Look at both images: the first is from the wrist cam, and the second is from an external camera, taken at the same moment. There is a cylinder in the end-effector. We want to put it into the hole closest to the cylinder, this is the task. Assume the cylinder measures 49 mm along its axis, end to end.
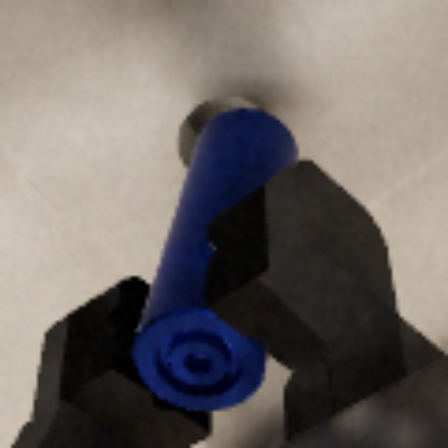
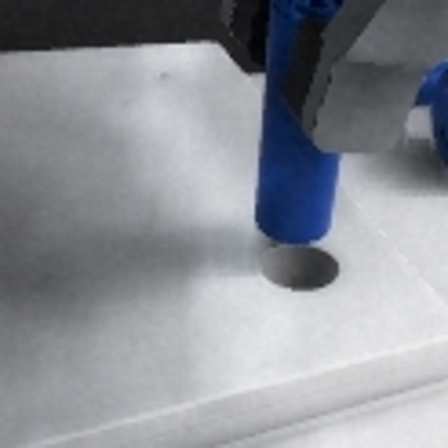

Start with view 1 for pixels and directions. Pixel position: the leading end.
[247, 152]
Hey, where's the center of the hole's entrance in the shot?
[228, 144]
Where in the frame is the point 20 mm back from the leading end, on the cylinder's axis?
[230, 224]
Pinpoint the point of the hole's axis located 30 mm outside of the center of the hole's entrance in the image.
[218, 244]
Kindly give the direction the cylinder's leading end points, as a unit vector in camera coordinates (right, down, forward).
[0.14, -0.51, 0.85]
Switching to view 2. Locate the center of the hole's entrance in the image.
[299, 266]
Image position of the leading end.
[292, 221]
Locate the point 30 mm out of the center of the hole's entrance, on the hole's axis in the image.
[311, 141]
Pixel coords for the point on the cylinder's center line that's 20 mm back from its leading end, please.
[301, 142]
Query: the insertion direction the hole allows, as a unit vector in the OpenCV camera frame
[-0.17, 0.80, 0.58]
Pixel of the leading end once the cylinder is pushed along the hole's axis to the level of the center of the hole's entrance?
[290, 254]
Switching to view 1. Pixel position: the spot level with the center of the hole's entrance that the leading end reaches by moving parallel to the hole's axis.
[249, 127]
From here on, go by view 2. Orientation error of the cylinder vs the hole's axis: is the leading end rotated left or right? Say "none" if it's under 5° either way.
none
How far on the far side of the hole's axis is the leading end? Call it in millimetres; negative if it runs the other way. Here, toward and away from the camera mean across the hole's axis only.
4
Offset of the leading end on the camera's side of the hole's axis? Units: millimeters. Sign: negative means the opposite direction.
-4
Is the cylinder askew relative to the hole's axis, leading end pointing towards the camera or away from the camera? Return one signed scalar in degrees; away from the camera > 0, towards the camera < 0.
5.5
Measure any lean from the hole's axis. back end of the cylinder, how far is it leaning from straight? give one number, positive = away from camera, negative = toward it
-5.5°
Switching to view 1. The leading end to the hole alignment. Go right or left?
left
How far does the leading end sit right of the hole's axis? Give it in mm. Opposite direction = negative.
3
